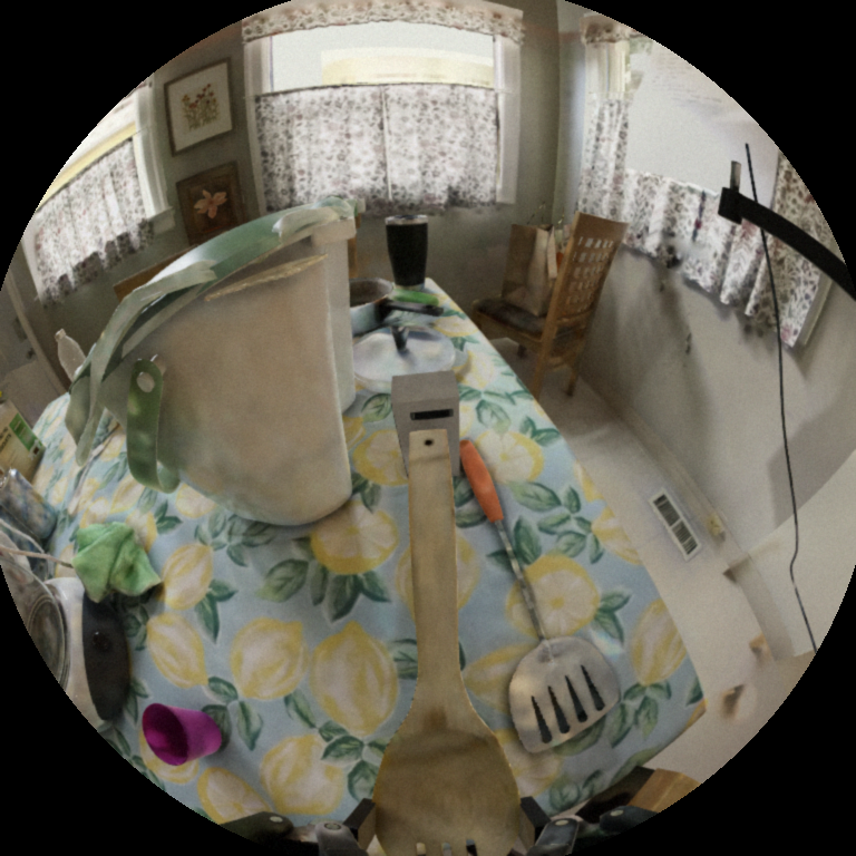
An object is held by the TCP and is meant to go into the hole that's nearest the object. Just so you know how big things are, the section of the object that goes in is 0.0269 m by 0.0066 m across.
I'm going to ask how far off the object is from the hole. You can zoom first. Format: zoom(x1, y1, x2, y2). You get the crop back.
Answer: zoom(350, 400, 520, 570)
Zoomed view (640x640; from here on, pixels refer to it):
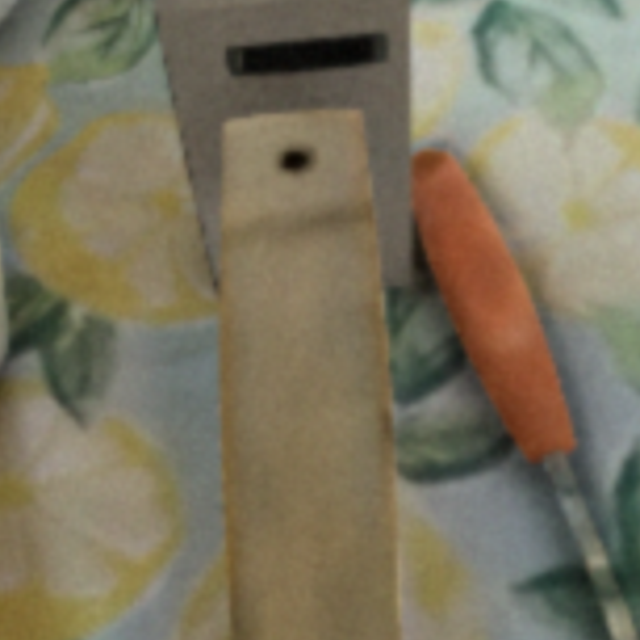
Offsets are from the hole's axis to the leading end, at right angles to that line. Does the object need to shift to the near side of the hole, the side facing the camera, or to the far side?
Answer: far
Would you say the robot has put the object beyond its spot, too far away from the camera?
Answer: No
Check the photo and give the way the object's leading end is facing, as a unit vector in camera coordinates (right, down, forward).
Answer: [-0.04, -0.70, 0.72]
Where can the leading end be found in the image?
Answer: [291, 121]
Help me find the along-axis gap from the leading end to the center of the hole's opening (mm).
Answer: 20 mm
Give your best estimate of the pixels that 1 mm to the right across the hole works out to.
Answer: 4.9
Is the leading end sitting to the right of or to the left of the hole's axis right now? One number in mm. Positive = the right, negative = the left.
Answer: -4
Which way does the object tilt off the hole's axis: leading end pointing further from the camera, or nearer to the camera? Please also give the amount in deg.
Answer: further, 2°
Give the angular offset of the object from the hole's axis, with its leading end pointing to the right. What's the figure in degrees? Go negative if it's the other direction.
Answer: 1
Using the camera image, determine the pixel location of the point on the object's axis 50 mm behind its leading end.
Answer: [303, 340]
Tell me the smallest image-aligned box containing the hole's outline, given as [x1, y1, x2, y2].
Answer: [238, 36, 375, 72]
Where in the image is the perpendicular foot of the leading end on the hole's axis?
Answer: [314, 128]
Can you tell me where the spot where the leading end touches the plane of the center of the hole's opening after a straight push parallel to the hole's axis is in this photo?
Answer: [285, 48]
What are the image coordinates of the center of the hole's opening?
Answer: [307, 55]
